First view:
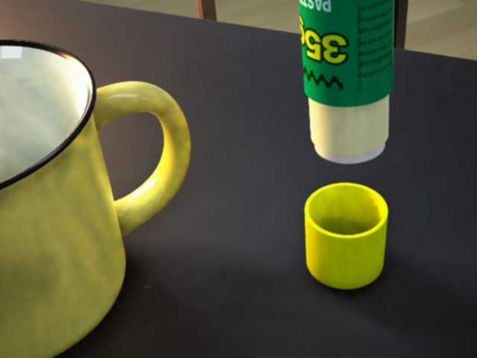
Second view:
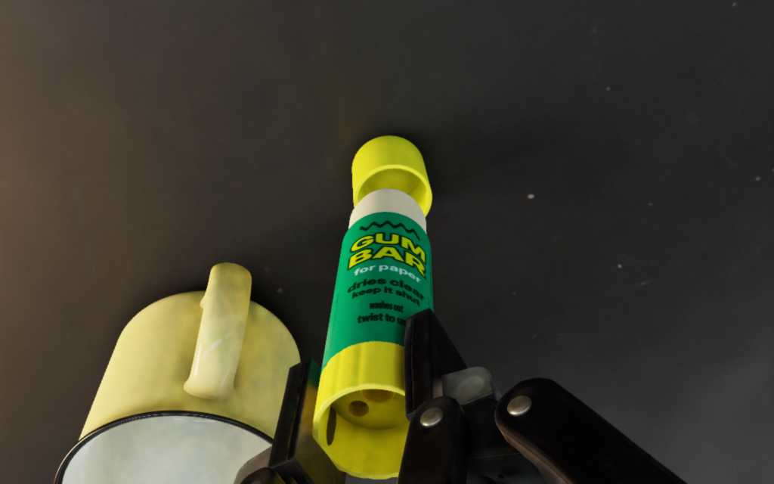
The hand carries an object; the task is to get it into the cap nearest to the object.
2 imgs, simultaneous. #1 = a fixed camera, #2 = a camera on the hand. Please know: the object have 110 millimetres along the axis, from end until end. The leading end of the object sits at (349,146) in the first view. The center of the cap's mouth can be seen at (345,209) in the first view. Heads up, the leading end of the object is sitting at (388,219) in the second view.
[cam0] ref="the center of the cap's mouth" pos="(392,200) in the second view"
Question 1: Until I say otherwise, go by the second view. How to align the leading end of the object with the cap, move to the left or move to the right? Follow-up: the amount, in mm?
right, 2.7 mm
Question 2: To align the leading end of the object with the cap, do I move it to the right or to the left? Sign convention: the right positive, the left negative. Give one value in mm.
2.7
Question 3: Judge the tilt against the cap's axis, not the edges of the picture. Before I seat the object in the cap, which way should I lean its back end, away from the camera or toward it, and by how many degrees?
Away from the camera, by 4 degrees.
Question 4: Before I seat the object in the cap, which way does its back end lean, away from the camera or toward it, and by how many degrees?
Toward the camera, by 4 degrees.
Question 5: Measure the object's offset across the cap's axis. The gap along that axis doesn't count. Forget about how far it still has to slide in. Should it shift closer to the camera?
No
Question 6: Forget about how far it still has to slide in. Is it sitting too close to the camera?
Yes
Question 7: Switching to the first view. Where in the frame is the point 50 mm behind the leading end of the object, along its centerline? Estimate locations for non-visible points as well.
(346,11)
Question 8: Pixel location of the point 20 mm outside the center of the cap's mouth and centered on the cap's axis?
(346,167)
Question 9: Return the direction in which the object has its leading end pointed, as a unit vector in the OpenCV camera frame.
[0.11, 0.83, 0.54]
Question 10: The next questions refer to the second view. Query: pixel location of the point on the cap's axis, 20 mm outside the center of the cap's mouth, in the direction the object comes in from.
(396,226)
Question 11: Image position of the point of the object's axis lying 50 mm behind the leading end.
(383,294)
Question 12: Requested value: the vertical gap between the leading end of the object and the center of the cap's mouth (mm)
24.2 mm
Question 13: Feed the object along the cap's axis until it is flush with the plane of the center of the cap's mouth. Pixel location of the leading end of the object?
(383,187)
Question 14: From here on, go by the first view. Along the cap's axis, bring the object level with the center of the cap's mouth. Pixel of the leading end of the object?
(348,197)
